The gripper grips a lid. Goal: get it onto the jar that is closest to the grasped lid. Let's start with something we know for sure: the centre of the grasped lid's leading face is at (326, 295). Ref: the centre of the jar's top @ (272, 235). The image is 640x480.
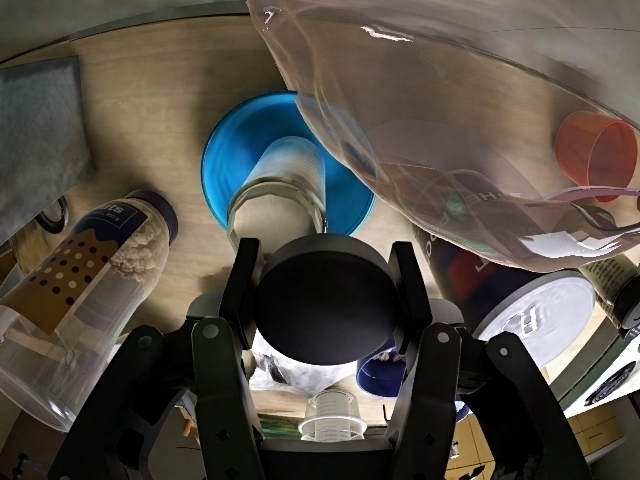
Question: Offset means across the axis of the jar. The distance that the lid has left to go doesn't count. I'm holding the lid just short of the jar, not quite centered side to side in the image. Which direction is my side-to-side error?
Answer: Rightward.
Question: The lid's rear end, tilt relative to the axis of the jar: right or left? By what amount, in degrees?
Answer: Left, 1°
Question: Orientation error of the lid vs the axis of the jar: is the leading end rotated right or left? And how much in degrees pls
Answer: Right, 1°
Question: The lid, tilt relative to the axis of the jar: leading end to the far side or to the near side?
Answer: Far side
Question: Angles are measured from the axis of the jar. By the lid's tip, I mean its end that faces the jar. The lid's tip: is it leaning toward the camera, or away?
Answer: away
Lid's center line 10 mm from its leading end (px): (326, 312)
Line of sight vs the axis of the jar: 33°
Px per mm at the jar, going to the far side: 1.9
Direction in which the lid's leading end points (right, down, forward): [0.01, -0.43, 0.91]
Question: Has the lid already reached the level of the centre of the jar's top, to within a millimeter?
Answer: No
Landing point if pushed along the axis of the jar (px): (326, 243)
